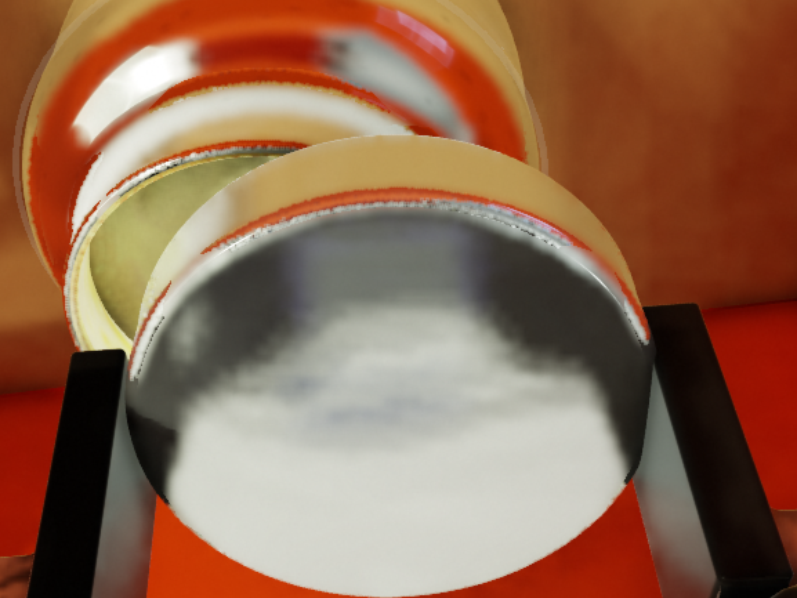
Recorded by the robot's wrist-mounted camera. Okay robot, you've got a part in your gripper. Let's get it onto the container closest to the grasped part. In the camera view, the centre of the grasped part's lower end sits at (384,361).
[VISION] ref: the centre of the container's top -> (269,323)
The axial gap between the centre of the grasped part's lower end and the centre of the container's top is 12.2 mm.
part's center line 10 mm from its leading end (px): (387,411)
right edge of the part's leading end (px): (633,368)
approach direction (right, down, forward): [0.04, -0.71, 0.70]

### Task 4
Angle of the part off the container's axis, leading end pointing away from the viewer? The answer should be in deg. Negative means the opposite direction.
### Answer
6

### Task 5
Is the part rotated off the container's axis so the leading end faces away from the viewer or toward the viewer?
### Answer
away

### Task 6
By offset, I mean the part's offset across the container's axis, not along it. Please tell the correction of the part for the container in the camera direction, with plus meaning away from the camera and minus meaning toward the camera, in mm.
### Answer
+5.1 mm
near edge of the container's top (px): (265,141)
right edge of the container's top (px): (479,330)
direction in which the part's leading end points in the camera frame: [0.04, -0.63, 0.78]
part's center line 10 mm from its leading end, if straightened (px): (386,417)
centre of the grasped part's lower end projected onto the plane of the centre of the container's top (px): (383,299)
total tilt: 6°
